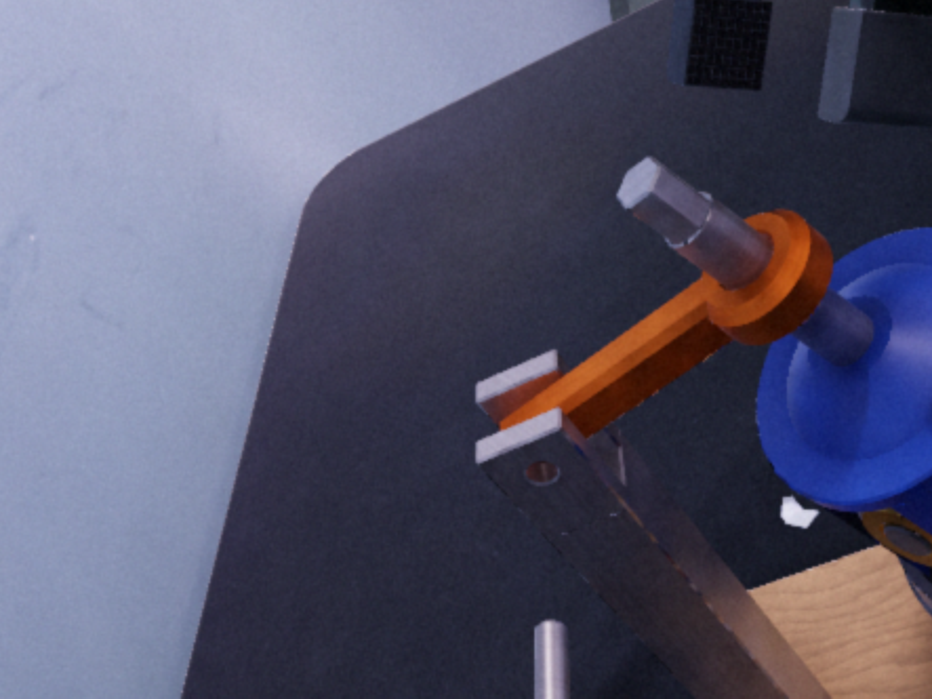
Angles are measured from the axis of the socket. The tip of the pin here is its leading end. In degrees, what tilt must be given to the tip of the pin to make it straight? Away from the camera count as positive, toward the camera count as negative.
+5°
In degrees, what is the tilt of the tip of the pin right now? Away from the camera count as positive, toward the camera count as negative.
-5°
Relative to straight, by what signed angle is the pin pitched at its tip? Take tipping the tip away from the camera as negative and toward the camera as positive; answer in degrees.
+5°
